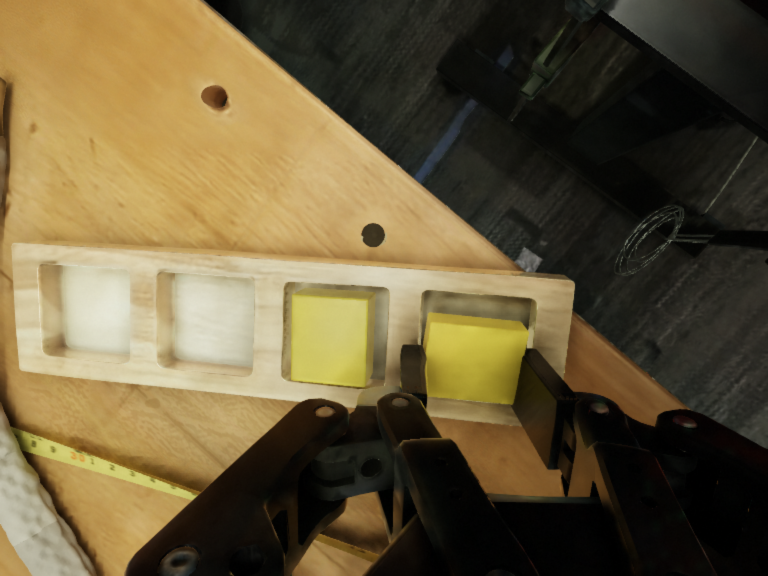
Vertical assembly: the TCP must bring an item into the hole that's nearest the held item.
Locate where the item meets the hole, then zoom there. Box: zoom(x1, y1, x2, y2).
zoom(300, 170, 560, 430)
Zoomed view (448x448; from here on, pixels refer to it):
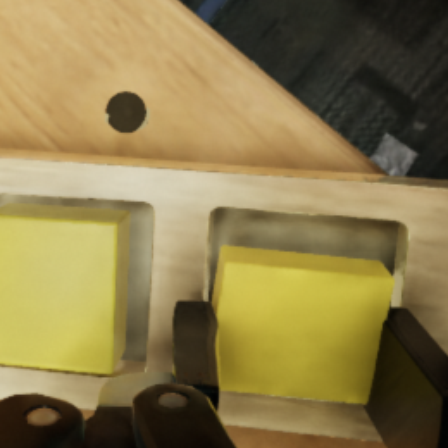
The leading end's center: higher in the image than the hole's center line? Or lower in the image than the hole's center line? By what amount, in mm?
lower, 1 mm
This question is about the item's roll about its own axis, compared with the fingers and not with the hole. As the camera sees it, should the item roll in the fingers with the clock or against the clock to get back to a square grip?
against the clock
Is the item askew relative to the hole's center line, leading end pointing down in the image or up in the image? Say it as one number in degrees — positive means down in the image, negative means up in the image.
-8
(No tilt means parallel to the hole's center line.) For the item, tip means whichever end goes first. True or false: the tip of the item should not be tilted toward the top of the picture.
True
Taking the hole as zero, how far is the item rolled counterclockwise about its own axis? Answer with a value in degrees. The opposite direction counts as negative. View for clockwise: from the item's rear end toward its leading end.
-3
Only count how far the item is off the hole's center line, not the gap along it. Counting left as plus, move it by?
-2 mm
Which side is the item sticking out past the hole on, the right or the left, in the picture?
left
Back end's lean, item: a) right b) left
a
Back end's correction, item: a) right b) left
b
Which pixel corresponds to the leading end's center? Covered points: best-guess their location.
[289, 313]
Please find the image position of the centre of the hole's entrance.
[299, 306]
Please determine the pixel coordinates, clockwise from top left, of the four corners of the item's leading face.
[217, 243], [380, 260], [357, 380], [201, 365]
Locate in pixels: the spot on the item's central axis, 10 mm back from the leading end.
[298, 334]
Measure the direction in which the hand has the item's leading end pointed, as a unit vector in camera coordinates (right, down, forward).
[0.00, -0.27, 0.96]
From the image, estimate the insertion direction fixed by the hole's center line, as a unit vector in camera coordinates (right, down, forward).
[0.15, -0.13, 0.98]
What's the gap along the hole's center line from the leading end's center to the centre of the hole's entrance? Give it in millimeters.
Unclear from nearly end-on: probably 0 to 13 mm. A look from the side would help.
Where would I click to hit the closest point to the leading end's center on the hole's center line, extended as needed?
[300, 311]
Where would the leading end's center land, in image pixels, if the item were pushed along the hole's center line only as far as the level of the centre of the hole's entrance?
[289, 308]
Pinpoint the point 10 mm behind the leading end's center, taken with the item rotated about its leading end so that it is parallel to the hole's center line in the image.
[290, 327]
